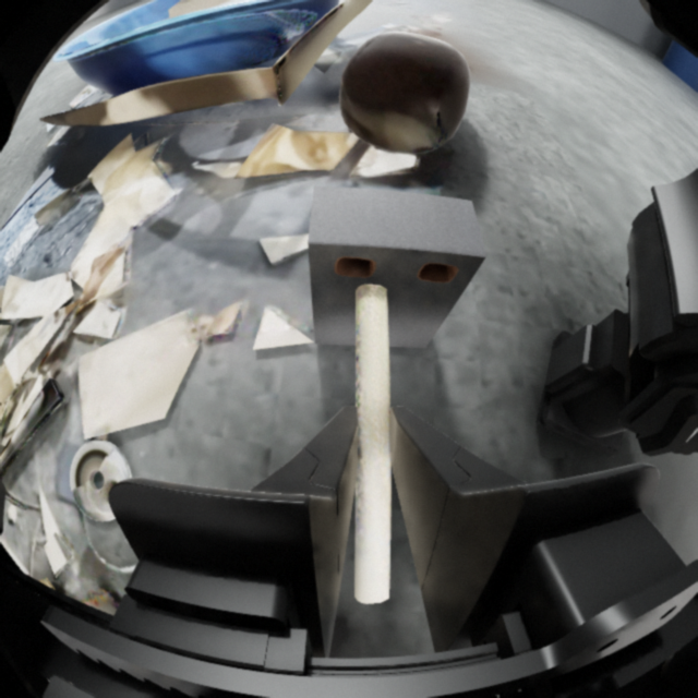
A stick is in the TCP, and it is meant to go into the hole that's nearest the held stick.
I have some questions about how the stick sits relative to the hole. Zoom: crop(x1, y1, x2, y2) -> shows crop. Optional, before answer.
crop(280, 210, 450, 380)
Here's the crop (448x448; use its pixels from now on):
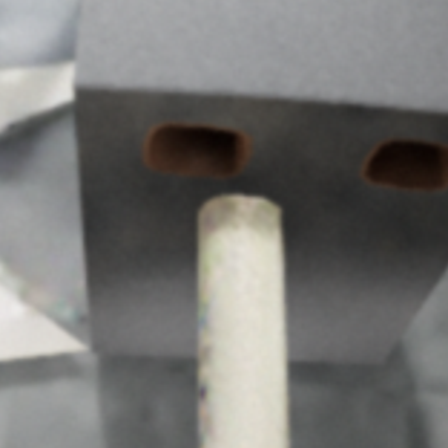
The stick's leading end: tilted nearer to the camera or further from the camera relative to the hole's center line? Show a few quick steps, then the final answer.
If it were straight, the stick would be seen about 58° from end-on
It's seen about 64° from end-on
Its tail end leans 64 - 58 = 6° further from the camera, so its leading end points nearer to the camera
So: Nearer
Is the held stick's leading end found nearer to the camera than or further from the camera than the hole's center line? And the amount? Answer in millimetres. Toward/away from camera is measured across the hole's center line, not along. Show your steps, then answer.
Leading end at (238, 206), hole at (196, 151)
Gap along the axis ≈ 8.1 mm
Pushed straight in, it lands at (237, 158)
Its miss has a component of 7.4 px further from the camera
Scale that way ≈ 4.04 px/mm
Offset = 7.4 / 4.04 = 1.8 mm
So: 1.8 mm further
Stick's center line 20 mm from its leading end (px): (241, 344)
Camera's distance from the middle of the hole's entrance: 13.0 cm
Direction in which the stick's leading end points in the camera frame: [0.00, -0.96, 0.28]
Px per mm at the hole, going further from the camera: 4.1
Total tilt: 6°
